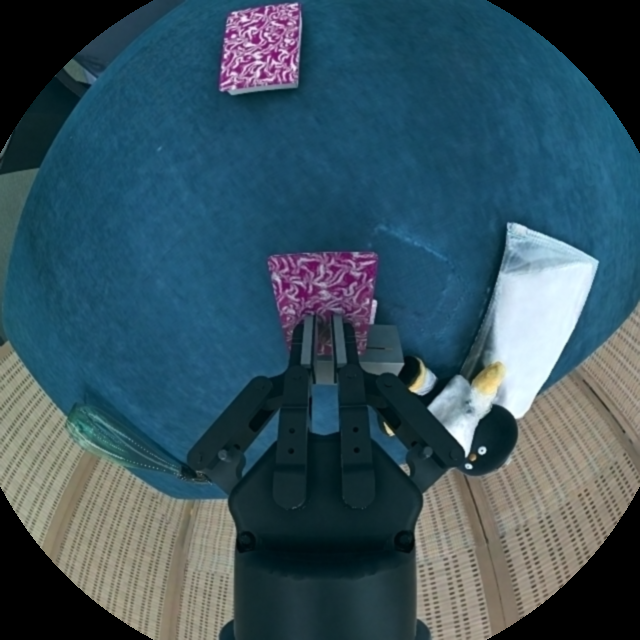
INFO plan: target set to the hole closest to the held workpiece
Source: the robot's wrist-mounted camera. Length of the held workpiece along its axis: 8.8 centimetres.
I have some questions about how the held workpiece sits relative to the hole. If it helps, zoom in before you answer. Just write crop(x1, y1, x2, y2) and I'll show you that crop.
crop(190, 220, 400, 430)
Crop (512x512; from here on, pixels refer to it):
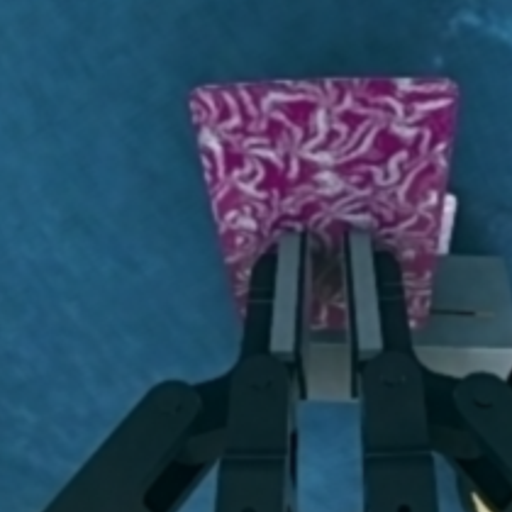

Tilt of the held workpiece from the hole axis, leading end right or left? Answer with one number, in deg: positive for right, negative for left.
+5

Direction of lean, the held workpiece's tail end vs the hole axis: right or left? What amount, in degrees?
5 degrees left

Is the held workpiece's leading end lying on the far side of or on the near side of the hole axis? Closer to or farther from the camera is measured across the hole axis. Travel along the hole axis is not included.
Near side

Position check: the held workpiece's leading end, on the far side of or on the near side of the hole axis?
Near side

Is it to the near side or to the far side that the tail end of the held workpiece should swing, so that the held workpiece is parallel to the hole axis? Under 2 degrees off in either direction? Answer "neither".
neither
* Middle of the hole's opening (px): [390, 309]
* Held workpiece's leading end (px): [333, 329]
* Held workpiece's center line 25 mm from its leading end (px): [331, 277]
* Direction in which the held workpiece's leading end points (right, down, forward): [0.04, 0.69, 0.73]
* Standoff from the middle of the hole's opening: 3.5 mm
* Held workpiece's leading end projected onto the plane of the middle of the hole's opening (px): [332, 336]
